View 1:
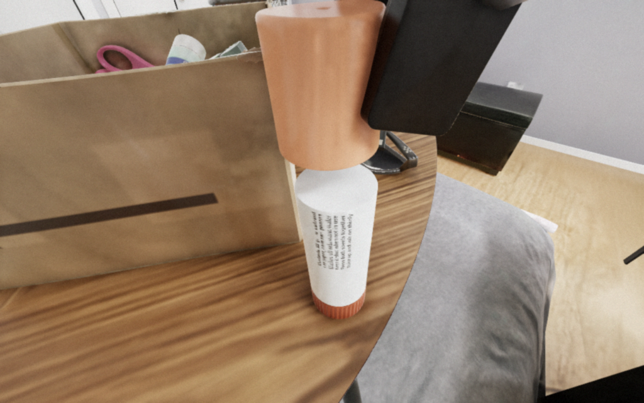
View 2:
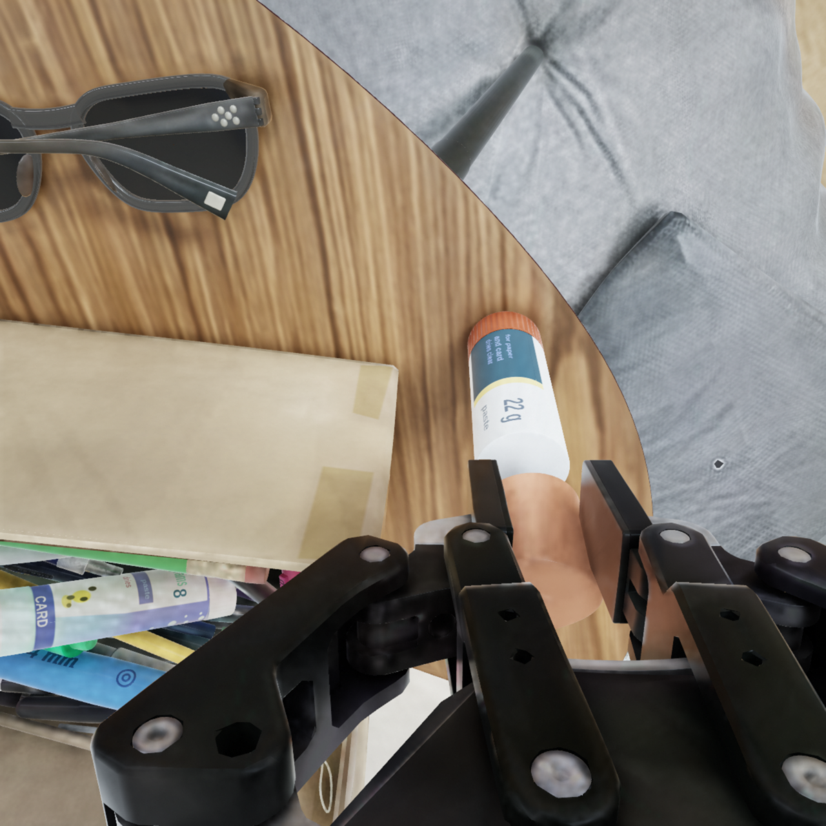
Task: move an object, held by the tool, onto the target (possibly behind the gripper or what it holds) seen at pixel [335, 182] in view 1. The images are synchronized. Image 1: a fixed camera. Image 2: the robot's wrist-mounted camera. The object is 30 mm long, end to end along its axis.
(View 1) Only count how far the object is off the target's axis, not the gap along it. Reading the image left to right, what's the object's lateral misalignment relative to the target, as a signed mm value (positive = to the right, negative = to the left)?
-2 mm
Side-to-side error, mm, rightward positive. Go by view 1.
-2 mm
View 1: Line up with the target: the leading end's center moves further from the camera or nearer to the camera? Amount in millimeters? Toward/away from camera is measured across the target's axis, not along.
further, 1 mm
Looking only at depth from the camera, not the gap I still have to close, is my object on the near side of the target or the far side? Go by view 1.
It's on the near side.
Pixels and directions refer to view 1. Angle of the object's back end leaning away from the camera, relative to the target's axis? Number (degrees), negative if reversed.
-1
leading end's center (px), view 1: (328, 141)
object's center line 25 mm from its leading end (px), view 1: (324, 36)
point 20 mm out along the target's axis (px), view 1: (334, 124)
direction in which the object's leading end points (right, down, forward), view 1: [0.05, 0.72, 0.69]
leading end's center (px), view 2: (528, 511)
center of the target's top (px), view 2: (522, 469)
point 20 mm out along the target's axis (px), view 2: (529, 518)
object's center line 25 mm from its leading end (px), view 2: (540, 583)
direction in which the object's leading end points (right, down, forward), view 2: [0.02, -0.57, 0.82]
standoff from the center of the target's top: 15 mm
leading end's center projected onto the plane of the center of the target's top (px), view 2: (522, 474)
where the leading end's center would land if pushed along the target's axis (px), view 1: (330, 184)
